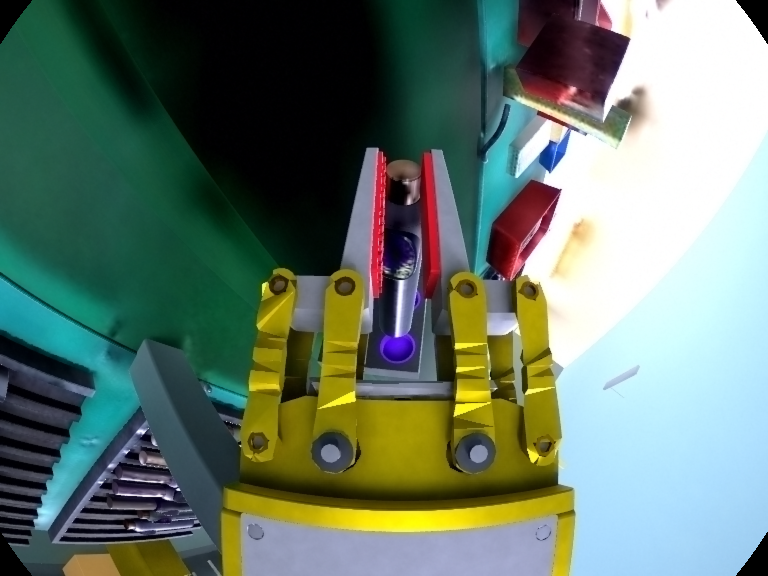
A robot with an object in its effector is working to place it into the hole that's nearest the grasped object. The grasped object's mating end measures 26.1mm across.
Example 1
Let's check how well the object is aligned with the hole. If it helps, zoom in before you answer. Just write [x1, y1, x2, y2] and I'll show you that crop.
[290, 240, 470, 420]
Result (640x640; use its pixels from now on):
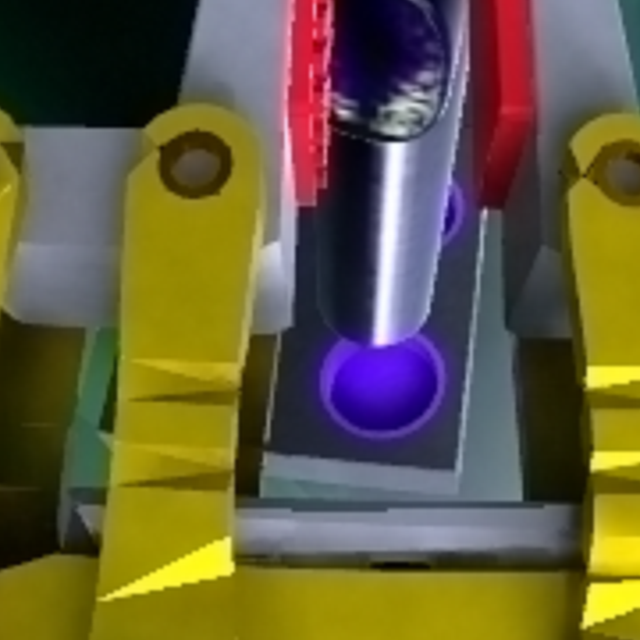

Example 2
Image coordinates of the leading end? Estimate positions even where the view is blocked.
[373, 298]

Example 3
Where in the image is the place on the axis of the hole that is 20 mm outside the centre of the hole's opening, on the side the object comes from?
[377, 351]

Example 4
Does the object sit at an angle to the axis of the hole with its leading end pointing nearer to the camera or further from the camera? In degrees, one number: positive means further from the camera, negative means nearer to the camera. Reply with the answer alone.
2

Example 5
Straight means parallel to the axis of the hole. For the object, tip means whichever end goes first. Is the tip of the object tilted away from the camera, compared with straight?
Yes

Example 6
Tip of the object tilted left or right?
Left

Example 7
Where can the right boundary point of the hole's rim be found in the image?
[437, 369]

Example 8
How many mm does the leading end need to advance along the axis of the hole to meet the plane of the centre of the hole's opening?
Can't tell exactly at this size: probably 41 to 74 mm. A closer look would help.

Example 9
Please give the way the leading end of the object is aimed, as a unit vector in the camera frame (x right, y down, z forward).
[0.00, 0.54, 0.84]

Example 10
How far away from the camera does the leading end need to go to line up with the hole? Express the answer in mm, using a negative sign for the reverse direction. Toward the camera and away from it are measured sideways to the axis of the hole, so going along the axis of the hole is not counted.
8

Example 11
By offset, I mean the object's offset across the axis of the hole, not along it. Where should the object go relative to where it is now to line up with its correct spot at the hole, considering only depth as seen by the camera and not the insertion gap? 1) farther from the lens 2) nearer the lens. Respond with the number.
1

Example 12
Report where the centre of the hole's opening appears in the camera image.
[382, 379]

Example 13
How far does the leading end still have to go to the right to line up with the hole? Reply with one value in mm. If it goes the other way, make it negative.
-2

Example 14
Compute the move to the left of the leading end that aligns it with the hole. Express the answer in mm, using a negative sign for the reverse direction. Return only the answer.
2

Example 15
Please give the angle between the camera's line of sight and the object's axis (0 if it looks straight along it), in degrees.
26°

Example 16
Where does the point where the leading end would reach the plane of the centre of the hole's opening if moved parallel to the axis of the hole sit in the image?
[392, 403]
